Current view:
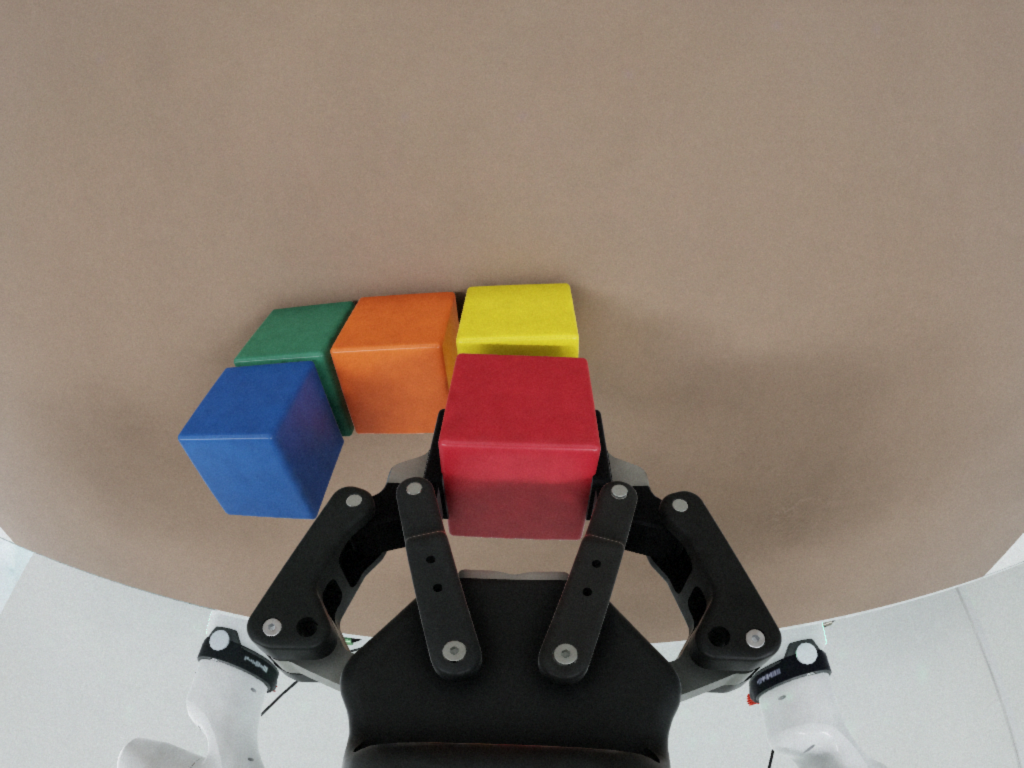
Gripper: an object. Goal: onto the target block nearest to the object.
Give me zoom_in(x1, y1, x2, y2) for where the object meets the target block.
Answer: zoom_in(380, 280, 640, 540)
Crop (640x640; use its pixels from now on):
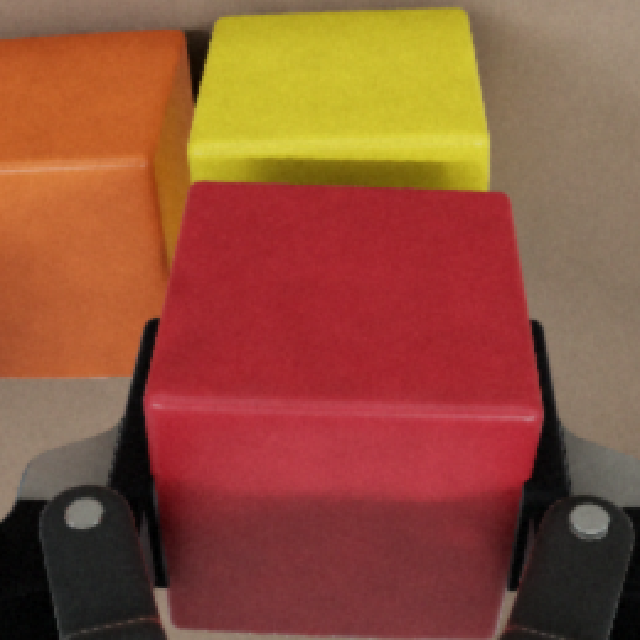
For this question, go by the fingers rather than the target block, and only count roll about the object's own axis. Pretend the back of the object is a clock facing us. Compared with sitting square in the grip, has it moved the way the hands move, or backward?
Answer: It has moved the way the hands move, 1.7°.
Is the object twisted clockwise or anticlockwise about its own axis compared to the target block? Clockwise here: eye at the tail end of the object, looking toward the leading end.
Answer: clockwise
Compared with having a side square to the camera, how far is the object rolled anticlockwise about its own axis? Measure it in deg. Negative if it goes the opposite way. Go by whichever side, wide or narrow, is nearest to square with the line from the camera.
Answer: -0.6
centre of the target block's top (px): [343, 263]
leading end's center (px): [344, 305]
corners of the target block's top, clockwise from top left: [184, 147], [490, 137], [482, 365], [217, 372]
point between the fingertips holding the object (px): [343, 354]
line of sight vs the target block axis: 37.7°
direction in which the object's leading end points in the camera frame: [0.03, -0.60, 0.80]
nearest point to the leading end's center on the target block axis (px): [343, 306]
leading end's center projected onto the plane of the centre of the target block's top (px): [345, 262]
